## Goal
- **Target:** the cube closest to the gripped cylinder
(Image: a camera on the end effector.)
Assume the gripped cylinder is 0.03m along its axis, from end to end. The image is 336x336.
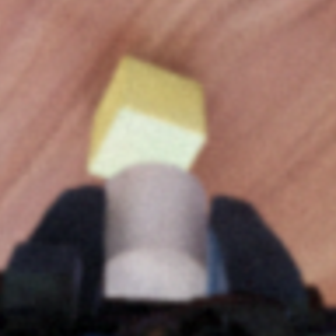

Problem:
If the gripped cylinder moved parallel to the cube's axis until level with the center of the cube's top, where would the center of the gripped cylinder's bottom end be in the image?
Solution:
(154, 131)
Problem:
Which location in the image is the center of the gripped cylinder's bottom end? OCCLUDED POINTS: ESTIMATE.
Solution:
(153, 202)
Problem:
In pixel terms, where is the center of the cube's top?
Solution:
(146, 154)
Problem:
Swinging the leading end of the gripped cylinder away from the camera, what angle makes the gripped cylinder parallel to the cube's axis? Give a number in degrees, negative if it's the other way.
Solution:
1
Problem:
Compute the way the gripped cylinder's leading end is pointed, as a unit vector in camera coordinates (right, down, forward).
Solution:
[0.00, -0.49, 0.87]
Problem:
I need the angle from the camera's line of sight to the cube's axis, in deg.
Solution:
39
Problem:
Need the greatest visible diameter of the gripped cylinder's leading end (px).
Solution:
106
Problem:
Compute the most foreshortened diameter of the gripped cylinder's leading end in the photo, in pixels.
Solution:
79
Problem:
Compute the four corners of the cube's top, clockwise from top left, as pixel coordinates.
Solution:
(120, 103), (209, 136), (170, 202), (85, 173)
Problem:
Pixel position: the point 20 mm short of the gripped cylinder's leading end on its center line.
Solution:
(152, 259)
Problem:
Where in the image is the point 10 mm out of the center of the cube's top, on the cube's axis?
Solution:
(145, 175)
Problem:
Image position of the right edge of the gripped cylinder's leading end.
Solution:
(206, 203)
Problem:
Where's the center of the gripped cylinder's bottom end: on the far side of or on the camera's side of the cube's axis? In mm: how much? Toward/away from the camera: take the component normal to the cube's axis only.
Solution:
9.3 mm to the camera's side
